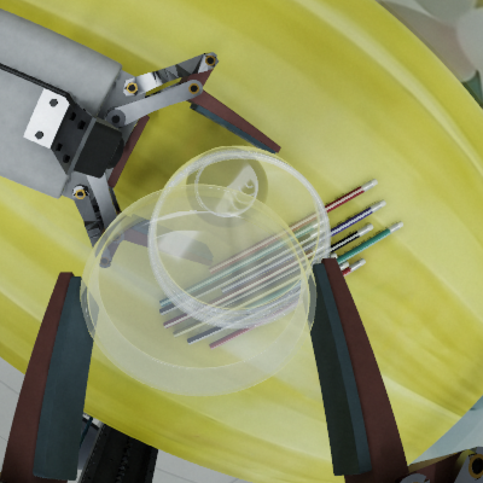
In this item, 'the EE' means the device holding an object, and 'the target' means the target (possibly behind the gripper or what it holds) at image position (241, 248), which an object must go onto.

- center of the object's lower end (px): [198, 292]
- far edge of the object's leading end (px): [202, 370]
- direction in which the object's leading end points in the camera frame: [0.03, -0.32, 0.95]
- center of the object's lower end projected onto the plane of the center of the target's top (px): [200, 279]
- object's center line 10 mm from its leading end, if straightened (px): [196, 307]
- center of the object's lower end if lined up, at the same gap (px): [243, 259]
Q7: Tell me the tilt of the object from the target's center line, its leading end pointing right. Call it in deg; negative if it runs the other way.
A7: -1
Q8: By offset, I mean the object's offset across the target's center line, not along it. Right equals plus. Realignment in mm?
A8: 15 mm
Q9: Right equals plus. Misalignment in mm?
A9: -15 mm
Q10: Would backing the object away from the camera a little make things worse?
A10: Yes
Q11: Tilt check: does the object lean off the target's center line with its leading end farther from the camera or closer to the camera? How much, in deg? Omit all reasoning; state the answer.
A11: 5 deg closer
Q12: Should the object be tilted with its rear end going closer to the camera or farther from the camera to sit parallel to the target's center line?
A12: closer
